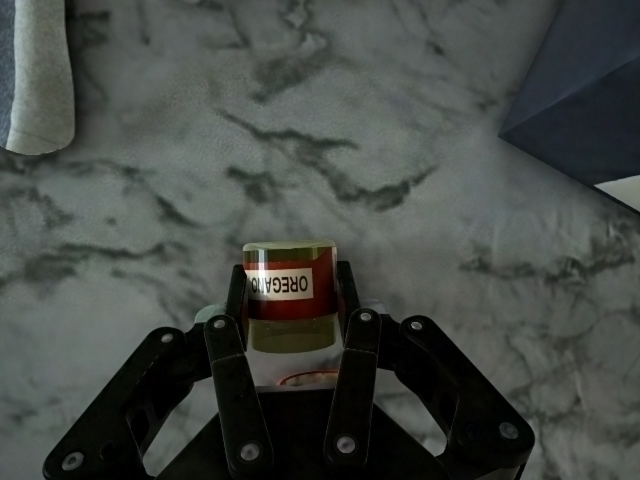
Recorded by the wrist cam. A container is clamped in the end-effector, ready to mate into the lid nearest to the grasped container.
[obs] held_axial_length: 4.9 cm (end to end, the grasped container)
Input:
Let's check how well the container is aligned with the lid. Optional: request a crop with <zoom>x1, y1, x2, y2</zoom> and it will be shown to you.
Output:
<zoom>130, 160, 420, 450</zoom>
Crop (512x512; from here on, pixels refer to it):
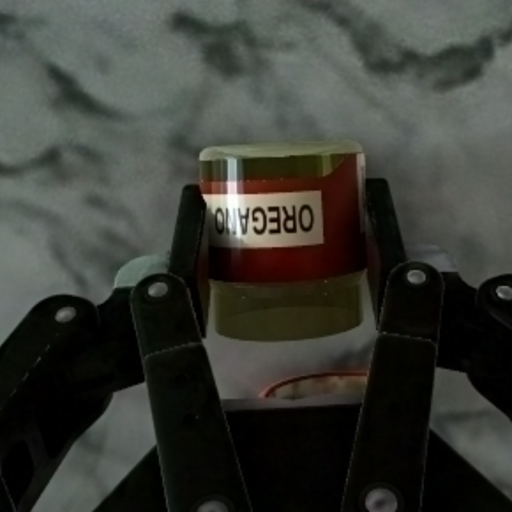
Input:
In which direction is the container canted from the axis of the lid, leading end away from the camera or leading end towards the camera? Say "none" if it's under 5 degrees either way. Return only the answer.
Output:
none
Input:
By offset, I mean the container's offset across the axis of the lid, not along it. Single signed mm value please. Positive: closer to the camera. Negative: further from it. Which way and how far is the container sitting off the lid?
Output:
4
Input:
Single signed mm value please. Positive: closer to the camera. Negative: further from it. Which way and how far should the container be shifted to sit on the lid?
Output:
-4
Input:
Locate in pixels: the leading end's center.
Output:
(289, 322)
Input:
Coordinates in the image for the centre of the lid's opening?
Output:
(338, 392)
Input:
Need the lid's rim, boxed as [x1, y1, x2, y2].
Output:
[264, 372, 412, 417]
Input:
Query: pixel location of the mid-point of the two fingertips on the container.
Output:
(284, 204)
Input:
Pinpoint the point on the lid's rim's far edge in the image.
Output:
(335, 372)
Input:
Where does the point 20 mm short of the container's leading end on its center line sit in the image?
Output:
(285, 248)
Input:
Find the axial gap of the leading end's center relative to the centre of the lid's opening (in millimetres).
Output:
20
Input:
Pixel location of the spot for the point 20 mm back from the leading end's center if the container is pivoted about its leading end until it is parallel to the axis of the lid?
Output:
(286, 248)
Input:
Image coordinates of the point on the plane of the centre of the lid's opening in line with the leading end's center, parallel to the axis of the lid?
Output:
(292, 398)
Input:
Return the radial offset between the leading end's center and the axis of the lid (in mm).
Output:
13
